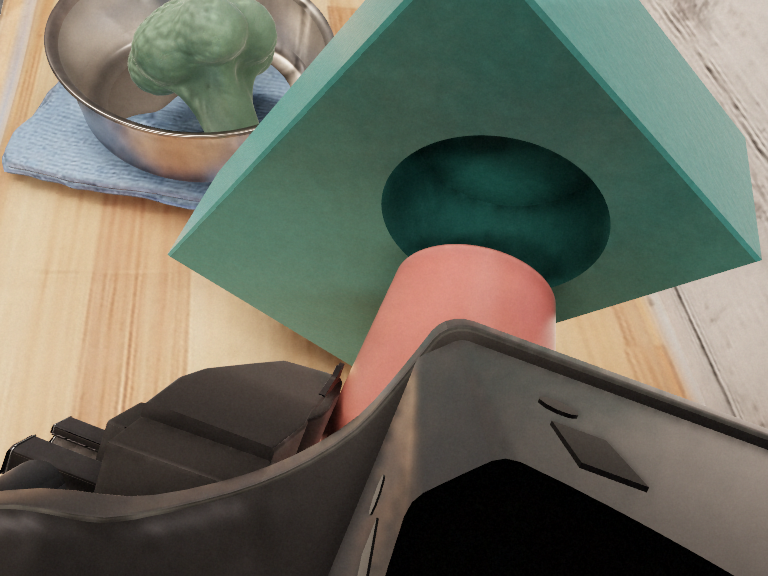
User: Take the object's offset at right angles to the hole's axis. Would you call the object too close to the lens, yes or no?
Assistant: No
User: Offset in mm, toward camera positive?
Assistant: -13.3 mm
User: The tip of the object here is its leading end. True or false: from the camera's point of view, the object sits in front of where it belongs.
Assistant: False
